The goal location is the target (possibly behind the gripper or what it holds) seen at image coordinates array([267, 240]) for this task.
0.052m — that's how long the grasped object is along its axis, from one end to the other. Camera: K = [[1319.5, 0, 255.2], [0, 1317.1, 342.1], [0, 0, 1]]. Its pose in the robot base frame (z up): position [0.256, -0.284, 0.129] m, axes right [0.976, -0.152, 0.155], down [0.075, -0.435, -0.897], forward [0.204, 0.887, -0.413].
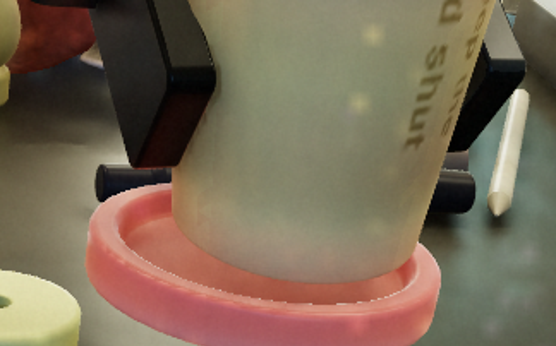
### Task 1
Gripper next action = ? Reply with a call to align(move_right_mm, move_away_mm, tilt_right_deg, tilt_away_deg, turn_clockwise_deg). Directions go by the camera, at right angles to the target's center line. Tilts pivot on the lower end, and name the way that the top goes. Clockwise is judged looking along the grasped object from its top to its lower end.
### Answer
align(-3.6, 0.1, 1, 8, 0)
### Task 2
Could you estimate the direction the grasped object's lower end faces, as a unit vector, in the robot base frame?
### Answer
[0.05, 0.13, -0.99]
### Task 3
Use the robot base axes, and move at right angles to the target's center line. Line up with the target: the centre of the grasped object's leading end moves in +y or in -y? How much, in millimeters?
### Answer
+y, 0.9 mm
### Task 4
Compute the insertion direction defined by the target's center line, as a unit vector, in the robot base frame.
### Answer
[0.00, 0.00, -1.00]
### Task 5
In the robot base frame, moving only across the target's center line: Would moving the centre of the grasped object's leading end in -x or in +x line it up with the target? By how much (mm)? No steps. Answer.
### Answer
-x, 3.5 mm
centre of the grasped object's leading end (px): [294, 222]
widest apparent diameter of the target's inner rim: 297 px
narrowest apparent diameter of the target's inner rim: 104 px
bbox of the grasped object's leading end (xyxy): [170, 167, 416, 285]
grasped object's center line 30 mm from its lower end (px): [325, 32]
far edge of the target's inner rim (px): [276, 194]
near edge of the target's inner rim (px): [255, 296]
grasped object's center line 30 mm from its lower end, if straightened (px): [329, 25]
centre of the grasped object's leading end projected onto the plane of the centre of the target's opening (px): [290, 244]
